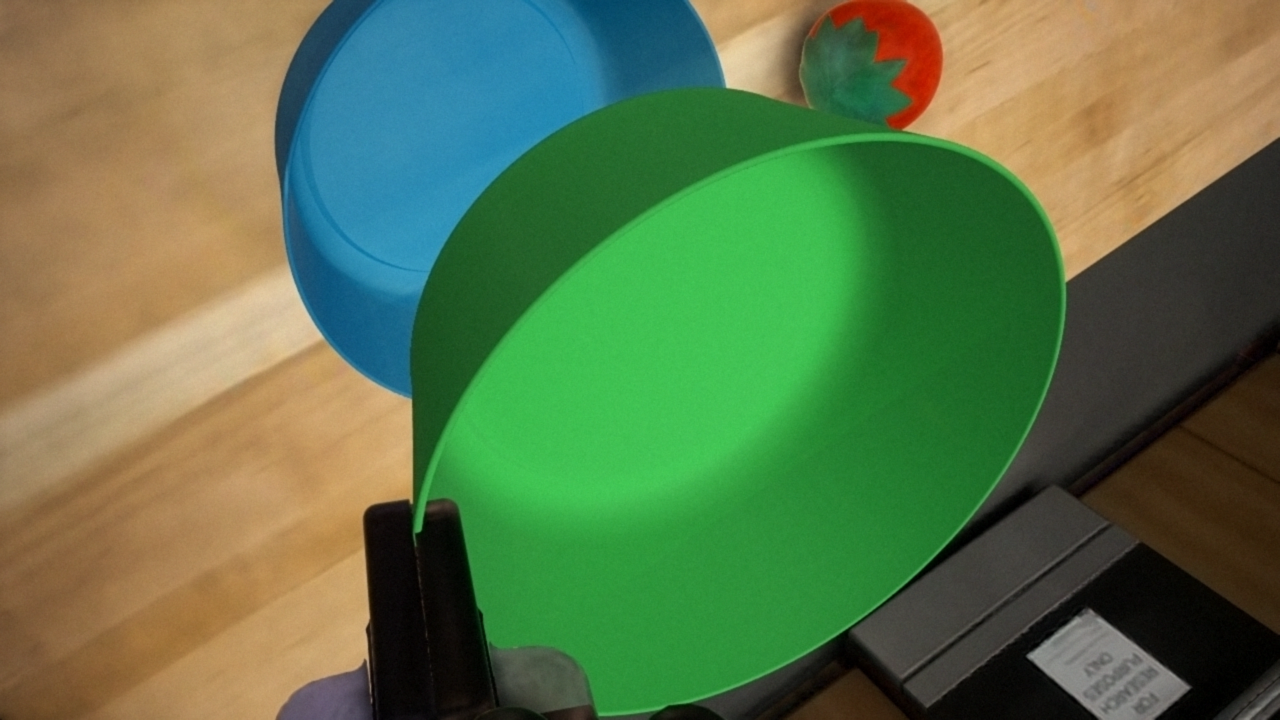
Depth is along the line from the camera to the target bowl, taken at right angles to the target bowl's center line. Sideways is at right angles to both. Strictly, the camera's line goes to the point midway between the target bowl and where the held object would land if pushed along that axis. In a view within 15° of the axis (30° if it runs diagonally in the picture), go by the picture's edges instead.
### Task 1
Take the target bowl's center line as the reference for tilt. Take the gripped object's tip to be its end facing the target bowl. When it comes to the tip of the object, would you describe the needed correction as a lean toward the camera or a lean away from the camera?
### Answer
Toward
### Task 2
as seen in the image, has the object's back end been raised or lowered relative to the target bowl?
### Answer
it's been lowered.
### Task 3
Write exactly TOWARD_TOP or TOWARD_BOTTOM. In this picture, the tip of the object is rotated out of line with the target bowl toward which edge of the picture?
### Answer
TOWARD_TOP
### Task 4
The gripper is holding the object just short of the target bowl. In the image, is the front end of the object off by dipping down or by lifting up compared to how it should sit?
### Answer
up
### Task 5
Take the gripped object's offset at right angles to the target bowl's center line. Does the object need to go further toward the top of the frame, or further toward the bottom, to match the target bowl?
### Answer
Further toward the top
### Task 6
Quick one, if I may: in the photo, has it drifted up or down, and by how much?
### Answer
Down, 6 mm
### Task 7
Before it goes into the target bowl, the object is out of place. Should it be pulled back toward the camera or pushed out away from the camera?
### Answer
Pushed out
